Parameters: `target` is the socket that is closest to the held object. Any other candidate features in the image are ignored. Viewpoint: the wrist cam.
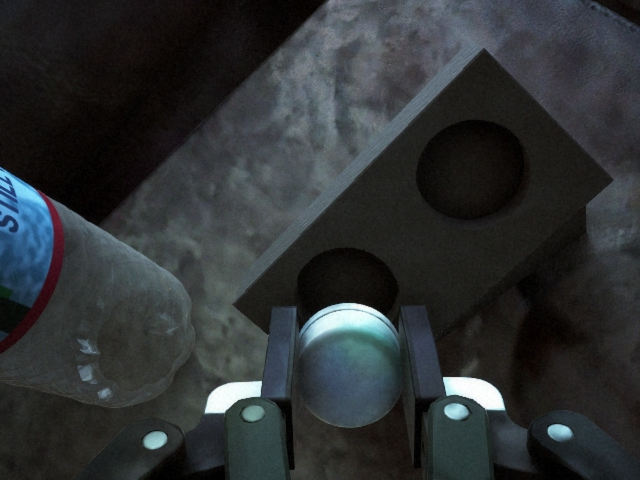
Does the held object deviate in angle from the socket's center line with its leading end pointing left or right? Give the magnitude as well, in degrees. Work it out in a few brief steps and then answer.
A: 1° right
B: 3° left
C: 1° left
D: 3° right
Leading end at [348, 354]
10 mm back along its center line: [350, 368]
If it were straight, that would be at [347, 373]
The difference has a component of 2.5 px right
At about 3.94 px/mm, that's 2.5 / 3.94 = 0.6 mm
Its tail end leans asin(0.6 / 10) = 3° that way, so its leading end points left
Answer: B

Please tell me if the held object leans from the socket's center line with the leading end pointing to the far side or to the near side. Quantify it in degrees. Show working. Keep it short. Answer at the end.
If it were straight, the held object would be seen about 28° from end-on
It's seen about 22° from end-on
Its tail end leans 28 - 22 = 6° to the near side, so its leading end points to the far side
Answer: far side, 6°

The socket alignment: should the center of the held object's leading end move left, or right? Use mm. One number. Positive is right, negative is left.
-1.9

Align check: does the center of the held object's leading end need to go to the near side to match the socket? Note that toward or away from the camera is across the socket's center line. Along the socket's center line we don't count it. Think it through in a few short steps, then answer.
Leading end at [348, 354], socket at [346, 296]
Gap along the axis ≈ 14.1 mm
Pushed straight in, it lands at [350, 330]
Its miss has a component of 33.3 px to the far side
Scale that way ≈ 3.2 px/mm
Offset = 33.3 / 3.2 = 10.4 mm
Answer: yes

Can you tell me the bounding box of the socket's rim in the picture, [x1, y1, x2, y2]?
[294, 247, 399, 344]

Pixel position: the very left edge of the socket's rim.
[293, 292]

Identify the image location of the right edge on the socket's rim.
[399, 301]

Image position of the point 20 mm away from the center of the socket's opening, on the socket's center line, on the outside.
[343, 328]

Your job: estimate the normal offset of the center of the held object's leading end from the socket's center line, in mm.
10.6 mm
